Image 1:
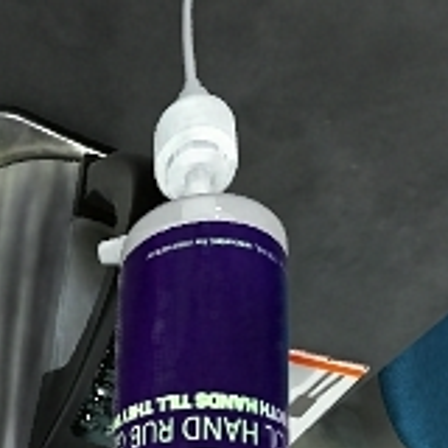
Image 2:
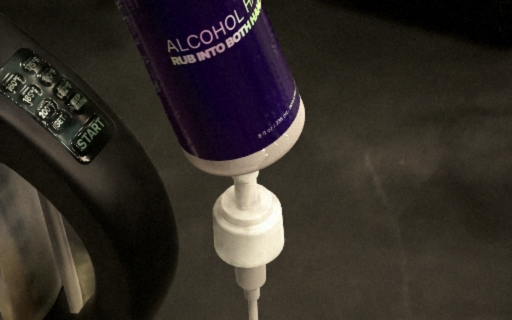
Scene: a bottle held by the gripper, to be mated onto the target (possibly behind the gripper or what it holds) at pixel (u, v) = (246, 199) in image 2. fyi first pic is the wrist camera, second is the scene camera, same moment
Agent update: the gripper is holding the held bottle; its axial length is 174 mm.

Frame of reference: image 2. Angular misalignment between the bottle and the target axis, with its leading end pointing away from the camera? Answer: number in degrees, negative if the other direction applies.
-2

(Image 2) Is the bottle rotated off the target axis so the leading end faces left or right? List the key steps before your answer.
Leading end at (246, 135)
50 mm back along its center line: (204, 35)
If it were straight, that would be at (240, 33)
The difference has a component of 35.8 px left
At about 2.86 px/mm, that's 35.8 / 2.86 = 12.5 mm
Its back end leans asin(12.5 / 50) = 14° that way, so its leading end points right
So: right

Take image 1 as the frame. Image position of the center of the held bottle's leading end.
(201, 244)

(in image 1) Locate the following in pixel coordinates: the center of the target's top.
(196, 179)

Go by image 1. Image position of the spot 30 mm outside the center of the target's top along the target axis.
(200, 240)

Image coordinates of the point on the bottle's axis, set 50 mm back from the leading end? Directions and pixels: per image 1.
(198, 401)

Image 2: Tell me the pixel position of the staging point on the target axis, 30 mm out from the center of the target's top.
(242, 143)

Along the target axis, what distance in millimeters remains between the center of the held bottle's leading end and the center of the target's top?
34.1 mm

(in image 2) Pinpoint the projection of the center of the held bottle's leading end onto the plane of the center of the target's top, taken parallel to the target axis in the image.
(250, 198)

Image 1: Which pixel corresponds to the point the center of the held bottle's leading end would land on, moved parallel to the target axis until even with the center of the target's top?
(196, 174)

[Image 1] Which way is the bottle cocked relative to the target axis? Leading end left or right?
right
